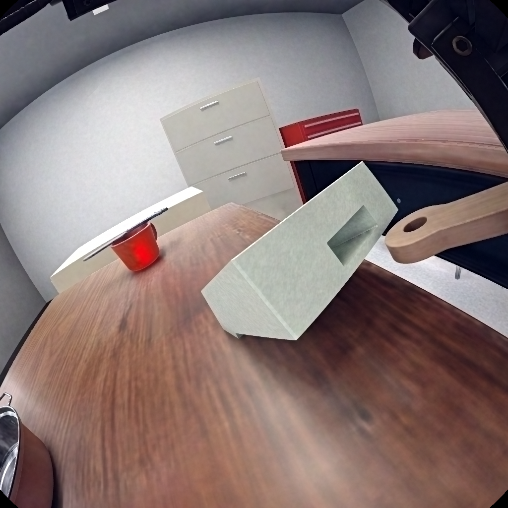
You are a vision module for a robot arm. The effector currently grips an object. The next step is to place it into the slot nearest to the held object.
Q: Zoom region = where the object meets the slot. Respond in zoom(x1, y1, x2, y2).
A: zoom(238, 110, 508, 380)
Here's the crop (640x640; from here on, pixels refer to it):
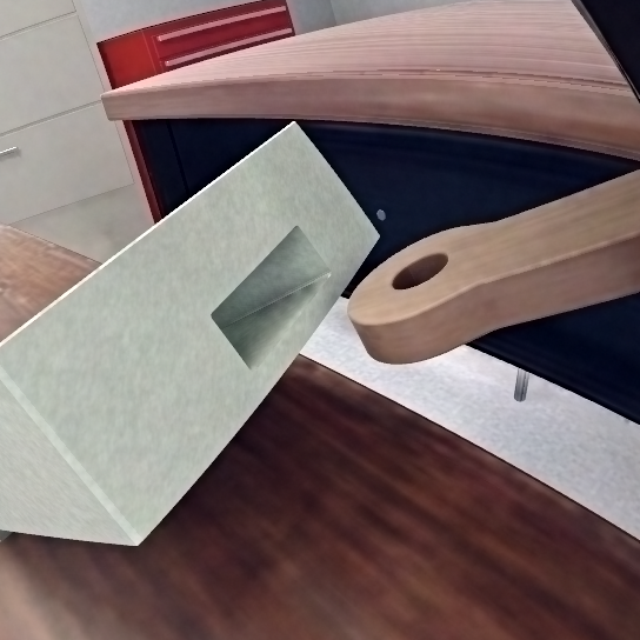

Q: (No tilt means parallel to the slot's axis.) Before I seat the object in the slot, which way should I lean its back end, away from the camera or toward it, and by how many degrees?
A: Toward the camera, by 2 degrees.

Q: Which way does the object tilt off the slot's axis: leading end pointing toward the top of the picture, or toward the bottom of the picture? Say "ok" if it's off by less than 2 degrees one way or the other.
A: Up

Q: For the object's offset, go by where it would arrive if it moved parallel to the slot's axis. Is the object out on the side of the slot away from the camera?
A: Yes

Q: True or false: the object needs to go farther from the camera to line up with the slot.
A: False

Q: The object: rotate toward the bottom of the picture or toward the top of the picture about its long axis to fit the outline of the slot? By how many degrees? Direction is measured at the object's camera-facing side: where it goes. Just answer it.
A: 0 degrees

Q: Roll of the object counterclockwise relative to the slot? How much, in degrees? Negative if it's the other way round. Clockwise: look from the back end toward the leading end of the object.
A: 0

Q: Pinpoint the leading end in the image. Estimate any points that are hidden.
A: [362, 310]

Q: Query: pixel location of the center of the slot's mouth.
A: [278, 291]

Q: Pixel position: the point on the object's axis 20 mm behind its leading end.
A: [473, 278]

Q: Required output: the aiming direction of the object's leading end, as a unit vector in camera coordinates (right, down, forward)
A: [-0.40, 0.18, 0.90]

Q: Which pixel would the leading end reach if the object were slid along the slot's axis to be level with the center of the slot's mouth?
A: [336, 321]
